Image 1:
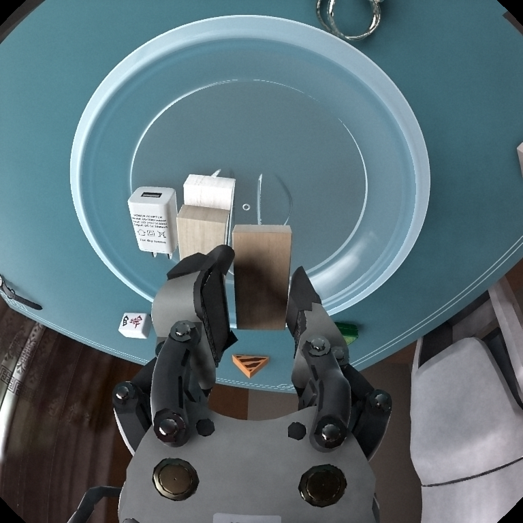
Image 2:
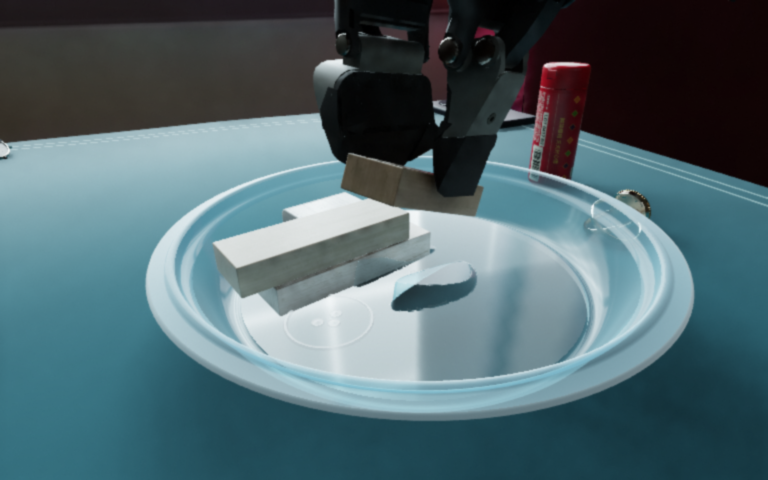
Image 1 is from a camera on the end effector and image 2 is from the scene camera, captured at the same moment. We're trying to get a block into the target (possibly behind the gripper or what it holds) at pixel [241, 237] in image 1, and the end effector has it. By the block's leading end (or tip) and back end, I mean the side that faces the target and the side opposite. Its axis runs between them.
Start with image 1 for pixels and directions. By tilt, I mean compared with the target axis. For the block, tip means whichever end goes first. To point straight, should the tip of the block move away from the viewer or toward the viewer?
toward
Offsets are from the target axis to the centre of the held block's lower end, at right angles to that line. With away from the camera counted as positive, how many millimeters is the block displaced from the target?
12.9 mm
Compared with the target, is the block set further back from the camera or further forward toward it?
Further back
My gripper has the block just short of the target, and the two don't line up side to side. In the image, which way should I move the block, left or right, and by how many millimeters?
Left, 13.5 mm
